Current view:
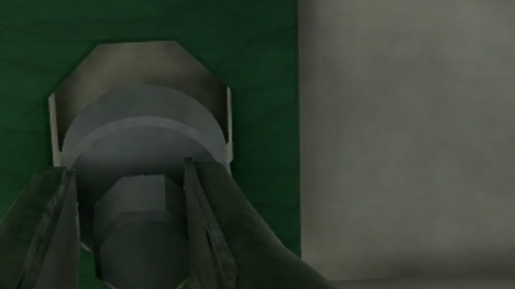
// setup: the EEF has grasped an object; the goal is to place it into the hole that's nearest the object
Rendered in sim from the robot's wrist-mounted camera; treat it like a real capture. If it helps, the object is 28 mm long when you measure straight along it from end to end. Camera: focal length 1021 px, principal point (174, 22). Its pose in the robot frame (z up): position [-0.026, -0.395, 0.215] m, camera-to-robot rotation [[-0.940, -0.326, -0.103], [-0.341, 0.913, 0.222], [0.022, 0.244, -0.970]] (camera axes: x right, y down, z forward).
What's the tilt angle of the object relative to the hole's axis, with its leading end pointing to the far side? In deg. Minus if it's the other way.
-7.6

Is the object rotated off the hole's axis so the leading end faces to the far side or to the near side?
Near side

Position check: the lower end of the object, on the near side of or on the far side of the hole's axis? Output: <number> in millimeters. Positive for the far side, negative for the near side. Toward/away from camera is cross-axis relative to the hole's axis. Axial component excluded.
3.1

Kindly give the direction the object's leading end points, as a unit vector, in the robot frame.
[0.06, -0.12, -0.99]

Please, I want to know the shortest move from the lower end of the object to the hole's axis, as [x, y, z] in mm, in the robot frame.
[1.5, -2.8, 0.0]

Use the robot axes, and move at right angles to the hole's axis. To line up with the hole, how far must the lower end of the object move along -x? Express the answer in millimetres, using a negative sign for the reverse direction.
-1.5

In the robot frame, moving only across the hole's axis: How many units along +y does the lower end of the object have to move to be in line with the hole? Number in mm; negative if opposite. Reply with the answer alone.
-2.8

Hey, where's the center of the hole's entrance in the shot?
(141, 131)

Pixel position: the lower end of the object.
(144, 156)

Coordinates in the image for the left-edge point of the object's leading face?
(61, 155)

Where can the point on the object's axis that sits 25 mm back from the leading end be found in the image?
(146, 247)

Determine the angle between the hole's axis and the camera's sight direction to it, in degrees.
20.2 deg

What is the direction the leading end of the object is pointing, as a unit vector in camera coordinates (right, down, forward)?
[-0.04, -0.37, 0.93]

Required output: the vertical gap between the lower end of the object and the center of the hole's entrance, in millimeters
2.9 mm

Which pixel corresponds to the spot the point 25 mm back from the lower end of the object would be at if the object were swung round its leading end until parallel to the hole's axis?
(143, 225)

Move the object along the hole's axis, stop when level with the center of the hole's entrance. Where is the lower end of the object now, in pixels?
(144, 149)
